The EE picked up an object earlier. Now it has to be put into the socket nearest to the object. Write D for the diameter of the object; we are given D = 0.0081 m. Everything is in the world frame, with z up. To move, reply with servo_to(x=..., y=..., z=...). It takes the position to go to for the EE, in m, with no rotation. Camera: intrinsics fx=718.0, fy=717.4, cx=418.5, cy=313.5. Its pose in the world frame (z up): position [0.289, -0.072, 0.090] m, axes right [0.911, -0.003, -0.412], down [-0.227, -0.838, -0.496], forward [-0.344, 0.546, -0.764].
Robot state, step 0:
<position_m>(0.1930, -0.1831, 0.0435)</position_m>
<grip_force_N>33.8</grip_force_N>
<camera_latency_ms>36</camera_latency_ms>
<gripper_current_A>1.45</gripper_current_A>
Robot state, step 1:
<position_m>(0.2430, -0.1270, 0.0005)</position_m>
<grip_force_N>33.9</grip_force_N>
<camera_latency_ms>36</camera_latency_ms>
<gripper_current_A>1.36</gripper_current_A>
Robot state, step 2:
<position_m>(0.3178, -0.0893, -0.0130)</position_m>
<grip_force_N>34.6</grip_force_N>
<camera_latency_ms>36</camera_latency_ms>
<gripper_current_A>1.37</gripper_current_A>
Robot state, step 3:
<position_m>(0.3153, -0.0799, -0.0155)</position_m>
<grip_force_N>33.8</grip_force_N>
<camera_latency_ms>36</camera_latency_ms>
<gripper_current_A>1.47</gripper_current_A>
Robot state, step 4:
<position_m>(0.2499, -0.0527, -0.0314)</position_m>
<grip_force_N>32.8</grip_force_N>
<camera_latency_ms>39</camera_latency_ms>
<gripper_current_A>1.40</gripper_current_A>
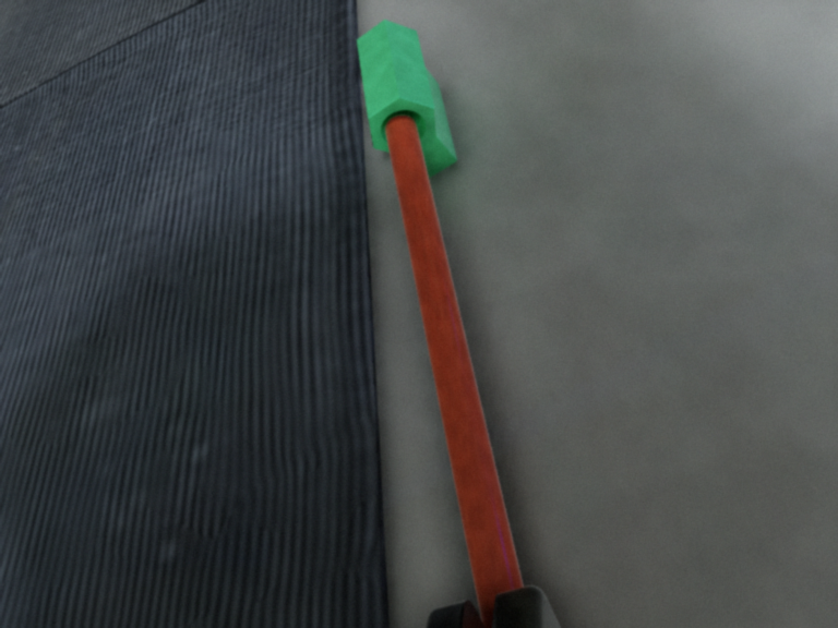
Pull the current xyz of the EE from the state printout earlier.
(0.2499, -0.0527, -0.0314)

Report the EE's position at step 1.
(0.2430, -0.1270, 0.0005)

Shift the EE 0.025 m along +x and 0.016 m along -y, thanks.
servo_to(x=0.2749, y=-0.0687, z=-0.0314)

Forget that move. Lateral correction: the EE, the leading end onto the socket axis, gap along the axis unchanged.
servo_to(x=0.2499, y=-0.0527, z=-0.0334)
